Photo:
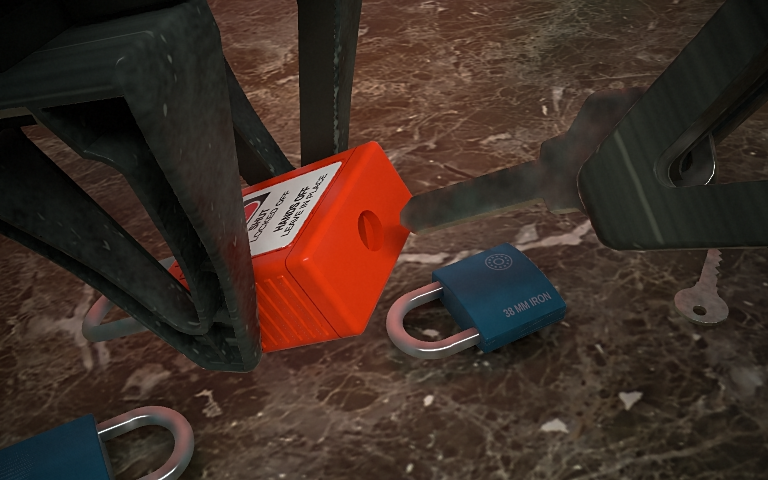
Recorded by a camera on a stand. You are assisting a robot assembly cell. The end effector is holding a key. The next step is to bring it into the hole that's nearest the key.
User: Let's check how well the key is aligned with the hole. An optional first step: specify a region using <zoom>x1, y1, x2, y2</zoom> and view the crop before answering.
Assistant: <zoom>290, 90, 540, 340</zoom>
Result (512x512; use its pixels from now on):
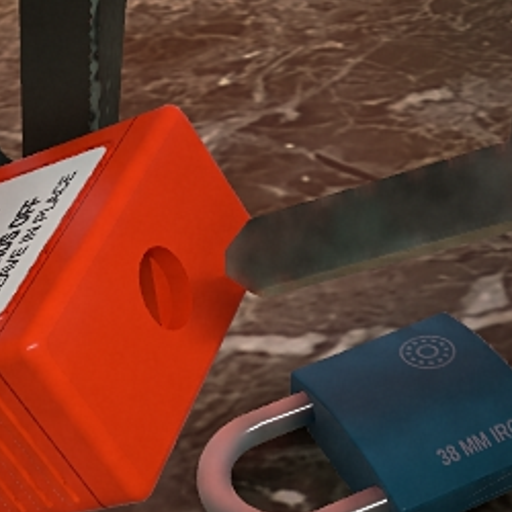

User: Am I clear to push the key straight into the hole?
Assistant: No. Move the key 1.6 mm further from the camera. Then guide it straight in.

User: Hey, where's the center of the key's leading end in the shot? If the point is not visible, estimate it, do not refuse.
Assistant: [230, 266]

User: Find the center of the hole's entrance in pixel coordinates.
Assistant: [165, 288]

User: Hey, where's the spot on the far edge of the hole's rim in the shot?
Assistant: [189, 281]

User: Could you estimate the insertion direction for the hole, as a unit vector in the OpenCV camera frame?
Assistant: [-0.80, 0.22, 0.56]

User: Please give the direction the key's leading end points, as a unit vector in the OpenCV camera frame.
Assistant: [-0.80, 0.22, 0.56]

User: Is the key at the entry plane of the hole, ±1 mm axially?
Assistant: No

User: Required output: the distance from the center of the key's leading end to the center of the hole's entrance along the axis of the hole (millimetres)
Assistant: 8.7 mm

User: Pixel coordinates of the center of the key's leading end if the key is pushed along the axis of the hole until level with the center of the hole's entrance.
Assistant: [155, 287]

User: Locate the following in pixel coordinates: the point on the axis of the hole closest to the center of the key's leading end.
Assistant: [240, 266]

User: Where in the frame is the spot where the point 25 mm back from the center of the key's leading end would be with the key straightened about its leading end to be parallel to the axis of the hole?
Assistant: [477, 194]
